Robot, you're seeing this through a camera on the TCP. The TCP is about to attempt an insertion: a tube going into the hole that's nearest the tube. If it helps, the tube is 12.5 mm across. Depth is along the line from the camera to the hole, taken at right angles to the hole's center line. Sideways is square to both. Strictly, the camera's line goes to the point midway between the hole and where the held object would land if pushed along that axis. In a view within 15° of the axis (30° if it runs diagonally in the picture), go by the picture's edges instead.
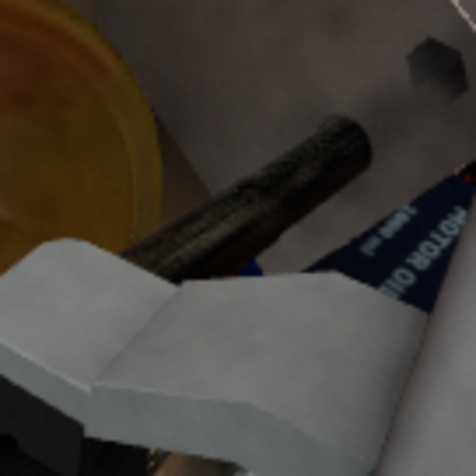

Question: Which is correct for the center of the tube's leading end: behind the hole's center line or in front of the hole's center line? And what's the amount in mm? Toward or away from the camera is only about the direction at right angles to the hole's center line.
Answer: 3.9 mm in front
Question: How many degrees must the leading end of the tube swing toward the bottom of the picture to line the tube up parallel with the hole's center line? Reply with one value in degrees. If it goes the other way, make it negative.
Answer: 1
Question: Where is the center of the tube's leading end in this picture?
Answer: (350, 145)
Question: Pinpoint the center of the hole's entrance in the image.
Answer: (344, 144)
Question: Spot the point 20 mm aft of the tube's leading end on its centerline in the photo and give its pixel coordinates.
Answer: (283, 191)
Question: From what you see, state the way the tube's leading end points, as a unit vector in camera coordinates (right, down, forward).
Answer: [0.63, -0.32, 0.71]
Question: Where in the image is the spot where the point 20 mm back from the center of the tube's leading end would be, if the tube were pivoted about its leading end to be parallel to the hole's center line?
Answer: (284, 189)
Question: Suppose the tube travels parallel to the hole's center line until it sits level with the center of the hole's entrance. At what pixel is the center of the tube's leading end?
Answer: (358, 140)
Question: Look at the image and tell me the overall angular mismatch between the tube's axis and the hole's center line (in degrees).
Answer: 1
